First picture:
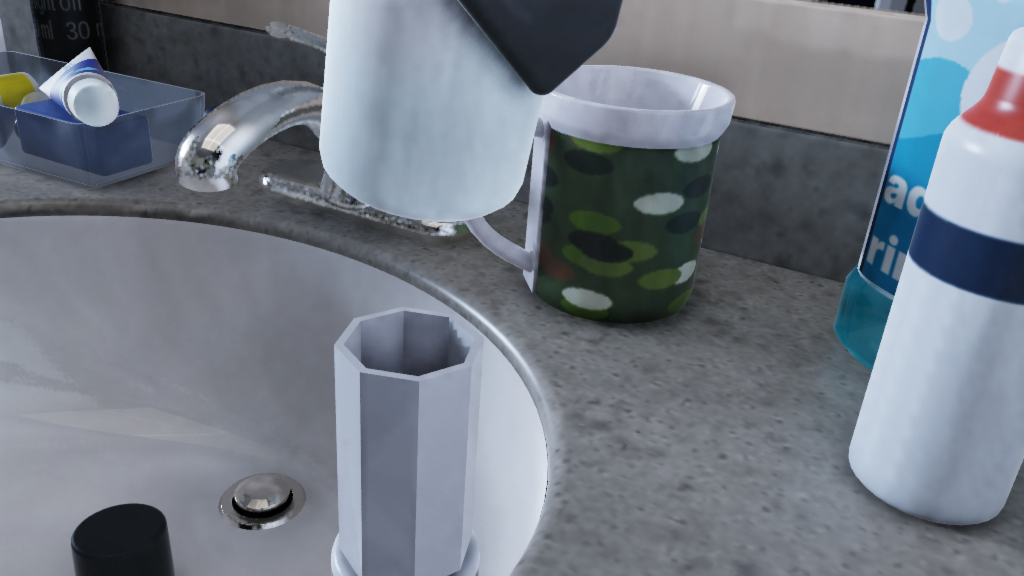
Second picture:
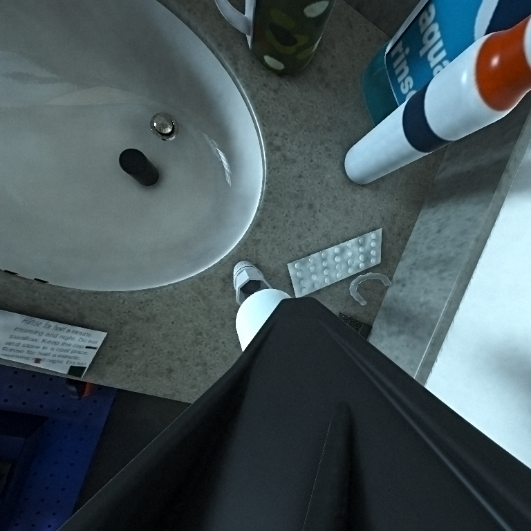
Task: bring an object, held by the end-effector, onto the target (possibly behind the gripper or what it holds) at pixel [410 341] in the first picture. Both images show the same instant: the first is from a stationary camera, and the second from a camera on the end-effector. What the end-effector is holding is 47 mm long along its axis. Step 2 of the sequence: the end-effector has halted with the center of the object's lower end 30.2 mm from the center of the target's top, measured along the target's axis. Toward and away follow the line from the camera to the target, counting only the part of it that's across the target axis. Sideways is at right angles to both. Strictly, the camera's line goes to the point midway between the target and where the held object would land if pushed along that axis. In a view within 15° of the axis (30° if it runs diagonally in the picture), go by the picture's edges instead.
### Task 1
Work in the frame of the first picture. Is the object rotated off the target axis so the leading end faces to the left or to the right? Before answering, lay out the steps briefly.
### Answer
Leading end at (421, 172)
20 mm back along its center line: (441, 42)
If it were straight, that would be at (424, 33)
The difference has a component of 16.9 px to the right
At about 7.39 px/mm, that's 16.9 / 7.39 = 2.3 mm
Its tail end leans asin(2.3 / 20) = 7° that way, so its leading end points to the left
=> Left

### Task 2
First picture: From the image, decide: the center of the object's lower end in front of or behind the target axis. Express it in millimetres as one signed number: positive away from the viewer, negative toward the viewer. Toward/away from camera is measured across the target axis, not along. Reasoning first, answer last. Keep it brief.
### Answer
The first picture: leading end at (421, 172), target at (410, 341)
The second picture: leading end at (265, 316), target at (255, 295)
Let g be the gap along the axis, d the offset away from the first picture's camera, and s the offset to the right in the first picture
s ≈ 1.2 mm
In the first picture it looks 24.9 mm out along the axis: 0.87 g + 0.5 d = 24.9
In the second picture it looks 11.2 mm out along the axis: 0.29 g - 0.94 d + 0.2 s = 11.2
Solving: g = 30.0 mm, d = -2.4 mm
=> -2.4

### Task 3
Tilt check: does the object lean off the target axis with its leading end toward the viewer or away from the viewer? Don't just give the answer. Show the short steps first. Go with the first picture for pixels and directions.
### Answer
If it were straight, the object would be seen about 71° from end-on
It's seen about 61° from end-on
Its tail end leans 71 - 61 = 10° toward the viewer, so its leading end points away from the viewer
=> Away
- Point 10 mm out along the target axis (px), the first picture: (411, 287)
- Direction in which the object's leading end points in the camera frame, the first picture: [-0.20, 0.79, 0.58]
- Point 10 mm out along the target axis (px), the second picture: (257, 299)
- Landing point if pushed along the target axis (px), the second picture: (257, 298)
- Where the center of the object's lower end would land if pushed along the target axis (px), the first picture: (417, 348)

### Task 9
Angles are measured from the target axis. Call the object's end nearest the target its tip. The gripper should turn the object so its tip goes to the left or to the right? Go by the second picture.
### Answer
So the tip goes to the right.

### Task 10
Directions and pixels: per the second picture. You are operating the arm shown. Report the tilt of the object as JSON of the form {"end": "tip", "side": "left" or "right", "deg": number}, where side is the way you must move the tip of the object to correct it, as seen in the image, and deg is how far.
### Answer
{"end": "tip", "side": "right", "deg": 4}
